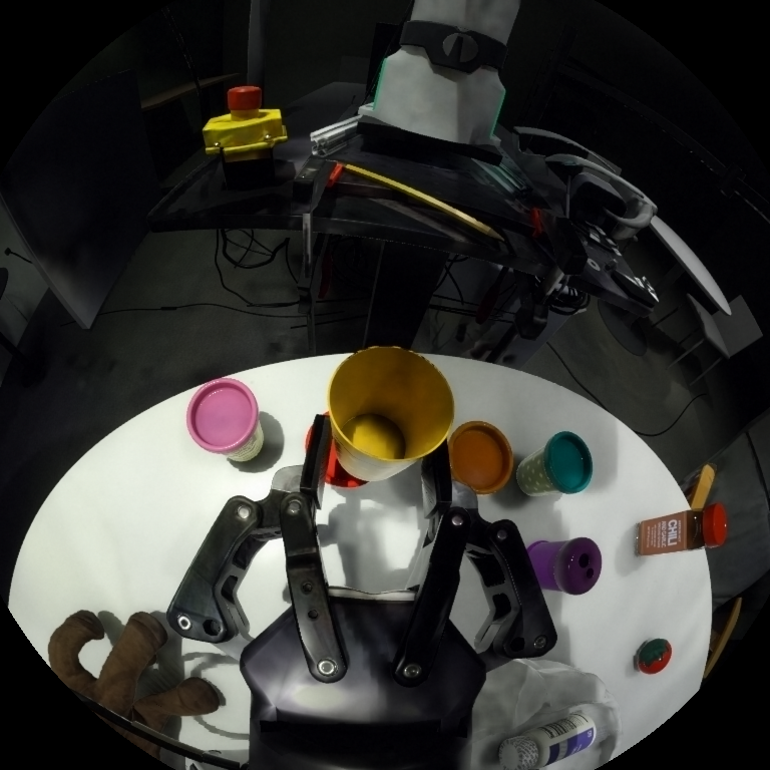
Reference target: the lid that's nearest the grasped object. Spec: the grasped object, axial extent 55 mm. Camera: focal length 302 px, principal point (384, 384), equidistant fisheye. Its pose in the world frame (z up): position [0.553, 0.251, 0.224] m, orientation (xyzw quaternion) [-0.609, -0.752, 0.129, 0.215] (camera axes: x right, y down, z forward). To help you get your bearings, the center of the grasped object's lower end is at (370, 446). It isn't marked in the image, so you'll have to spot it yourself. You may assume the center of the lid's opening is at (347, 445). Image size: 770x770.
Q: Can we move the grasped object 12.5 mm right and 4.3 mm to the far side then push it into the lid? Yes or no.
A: No. That move goes the wrong way. Swing the grasped object's top 3° to the near side, pivoting on its bottom. Move the grasped object 12.5 mm left and 4.3 mm to the far side. Then guide it straight in.
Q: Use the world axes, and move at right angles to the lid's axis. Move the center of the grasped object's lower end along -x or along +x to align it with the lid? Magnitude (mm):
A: 5.5 mm -x
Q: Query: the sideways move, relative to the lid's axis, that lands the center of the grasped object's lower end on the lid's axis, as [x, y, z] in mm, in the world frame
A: [-5.5, -12.1, 0.0]
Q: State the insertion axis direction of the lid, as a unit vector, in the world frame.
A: [0.00, 0.00, -1.00]
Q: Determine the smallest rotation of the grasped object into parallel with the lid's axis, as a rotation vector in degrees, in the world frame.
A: [1, 3, 0]
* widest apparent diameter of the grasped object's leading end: 72 px
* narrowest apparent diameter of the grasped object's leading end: 67 px
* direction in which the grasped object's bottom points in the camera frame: [-0.19, 0.49, 0.85]
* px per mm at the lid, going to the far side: 1.6
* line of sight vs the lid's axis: 16°
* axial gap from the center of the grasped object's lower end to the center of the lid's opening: 26.3 mm
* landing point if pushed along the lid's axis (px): (365, 458)
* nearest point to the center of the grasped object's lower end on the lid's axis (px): (350, 431)
